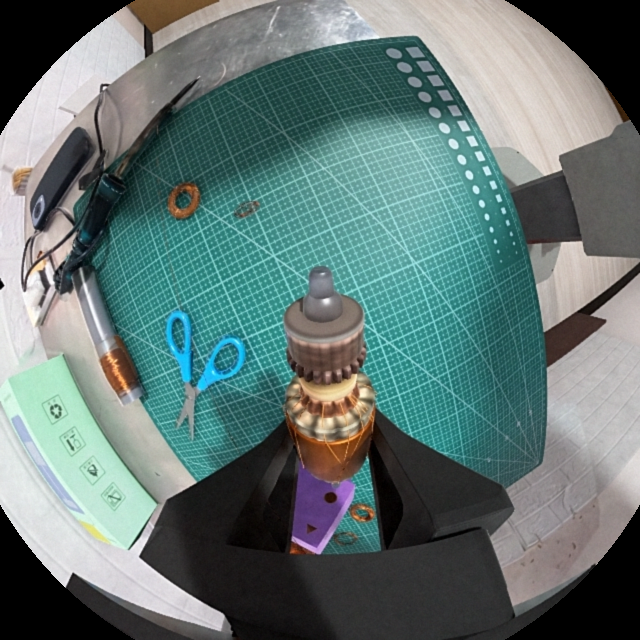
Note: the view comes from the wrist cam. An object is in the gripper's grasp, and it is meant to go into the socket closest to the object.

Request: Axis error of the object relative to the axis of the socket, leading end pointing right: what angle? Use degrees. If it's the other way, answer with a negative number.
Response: 1
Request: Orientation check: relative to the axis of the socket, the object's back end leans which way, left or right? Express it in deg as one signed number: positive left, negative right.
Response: 1
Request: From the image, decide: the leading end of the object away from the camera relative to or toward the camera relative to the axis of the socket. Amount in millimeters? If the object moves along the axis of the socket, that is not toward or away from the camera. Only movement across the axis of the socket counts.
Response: Away, 1 mm
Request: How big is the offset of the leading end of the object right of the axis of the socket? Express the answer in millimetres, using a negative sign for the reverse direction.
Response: 4
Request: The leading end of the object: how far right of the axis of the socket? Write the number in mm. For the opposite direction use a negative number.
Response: 4
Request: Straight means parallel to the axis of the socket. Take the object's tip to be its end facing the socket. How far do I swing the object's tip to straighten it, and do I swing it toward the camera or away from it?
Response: 8°, toward the camera
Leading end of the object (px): [335, 484]
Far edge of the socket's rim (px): [330, 492]
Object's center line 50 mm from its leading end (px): [334, 458]
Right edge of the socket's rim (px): [336, 497]
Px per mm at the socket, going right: 1.3
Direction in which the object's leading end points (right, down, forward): [0.07, 0.80, 0.59]
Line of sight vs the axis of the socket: 21°
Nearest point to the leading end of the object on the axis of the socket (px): [329, 485]
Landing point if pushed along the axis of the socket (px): [336, 496]
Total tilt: 8°
